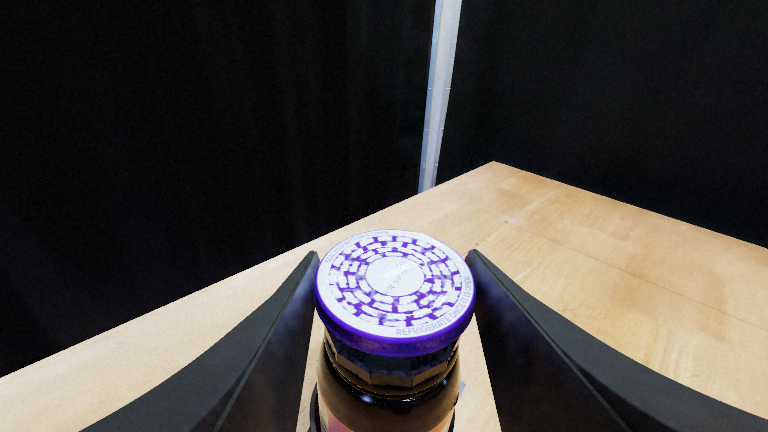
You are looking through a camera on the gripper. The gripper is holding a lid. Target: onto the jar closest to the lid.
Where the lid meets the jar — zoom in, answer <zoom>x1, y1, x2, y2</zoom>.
<zoom>290, 180, 530, 420</zoom>
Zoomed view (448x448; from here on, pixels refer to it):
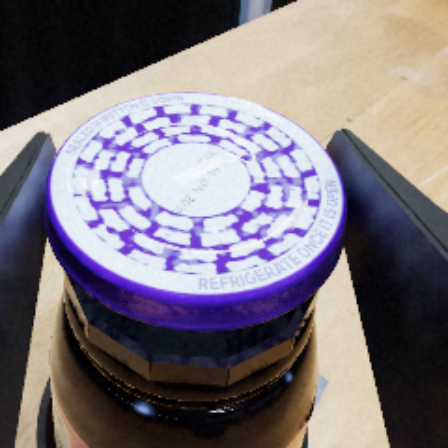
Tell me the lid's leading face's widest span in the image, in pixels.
300 px
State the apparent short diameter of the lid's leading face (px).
217 px
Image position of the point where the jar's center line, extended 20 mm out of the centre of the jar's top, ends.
(198, 186)
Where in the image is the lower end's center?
(194, 200)
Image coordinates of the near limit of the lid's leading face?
(182, 332)
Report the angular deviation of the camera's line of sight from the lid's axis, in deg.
46 degrees
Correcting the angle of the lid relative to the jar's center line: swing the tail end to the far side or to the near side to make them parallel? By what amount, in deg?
Far side, 1 degree
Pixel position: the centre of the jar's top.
(192, 249)
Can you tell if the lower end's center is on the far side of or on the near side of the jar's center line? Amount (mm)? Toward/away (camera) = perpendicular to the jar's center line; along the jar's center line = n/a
Far side, 0.5 mm
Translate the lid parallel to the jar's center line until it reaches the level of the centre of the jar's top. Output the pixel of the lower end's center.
(190, 247)
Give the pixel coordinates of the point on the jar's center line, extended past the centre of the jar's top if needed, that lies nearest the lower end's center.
(197, 202)
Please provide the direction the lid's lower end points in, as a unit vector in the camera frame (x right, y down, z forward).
[-0.03, 0.85, 0.52]
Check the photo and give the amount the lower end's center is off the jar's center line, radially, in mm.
0.8 mm
